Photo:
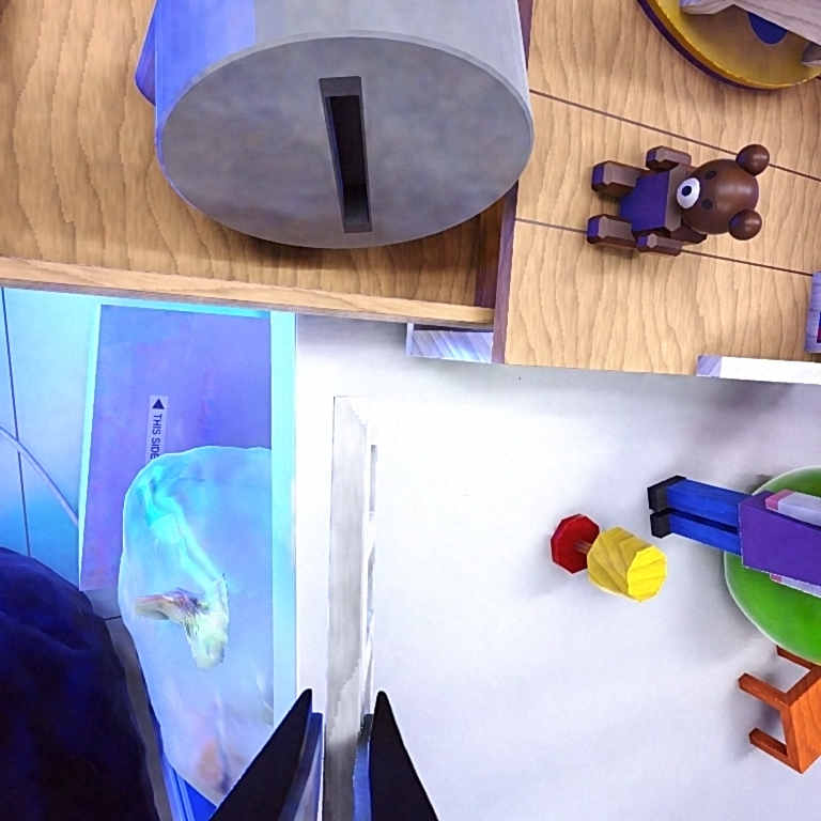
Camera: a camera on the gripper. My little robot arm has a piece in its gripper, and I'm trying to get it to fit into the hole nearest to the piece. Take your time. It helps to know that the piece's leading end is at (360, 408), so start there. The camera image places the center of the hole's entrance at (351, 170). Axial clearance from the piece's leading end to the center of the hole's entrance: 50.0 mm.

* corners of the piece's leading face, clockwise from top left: (333, 395), (367, 395), (378, 417), (355, 417)
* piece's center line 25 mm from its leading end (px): (356, 549)
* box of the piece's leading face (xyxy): [333, 395, 378, 417]
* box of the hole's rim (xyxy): [324, 94, 369, 224]
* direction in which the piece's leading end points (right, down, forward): [0.02, -1.00, 0.08]
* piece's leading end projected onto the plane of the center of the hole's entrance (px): (343, 155)

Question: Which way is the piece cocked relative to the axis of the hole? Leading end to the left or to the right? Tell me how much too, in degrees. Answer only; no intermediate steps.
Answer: right, 5°

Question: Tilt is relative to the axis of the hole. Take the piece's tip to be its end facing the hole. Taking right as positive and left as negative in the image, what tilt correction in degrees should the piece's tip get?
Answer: -5°

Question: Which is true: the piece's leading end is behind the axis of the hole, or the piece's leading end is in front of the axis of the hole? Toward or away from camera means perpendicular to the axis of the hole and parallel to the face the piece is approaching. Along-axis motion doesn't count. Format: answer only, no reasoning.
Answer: in front

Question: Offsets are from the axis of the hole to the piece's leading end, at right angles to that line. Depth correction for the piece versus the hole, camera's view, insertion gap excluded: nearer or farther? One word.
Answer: farther

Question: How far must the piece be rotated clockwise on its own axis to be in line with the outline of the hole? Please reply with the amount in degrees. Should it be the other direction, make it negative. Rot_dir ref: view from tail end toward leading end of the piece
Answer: 1

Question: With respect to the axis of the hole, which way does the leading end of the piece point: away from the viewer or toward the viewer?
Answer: toward

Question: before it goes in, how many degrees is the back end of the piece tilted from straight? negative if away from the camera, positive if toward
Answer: -6°
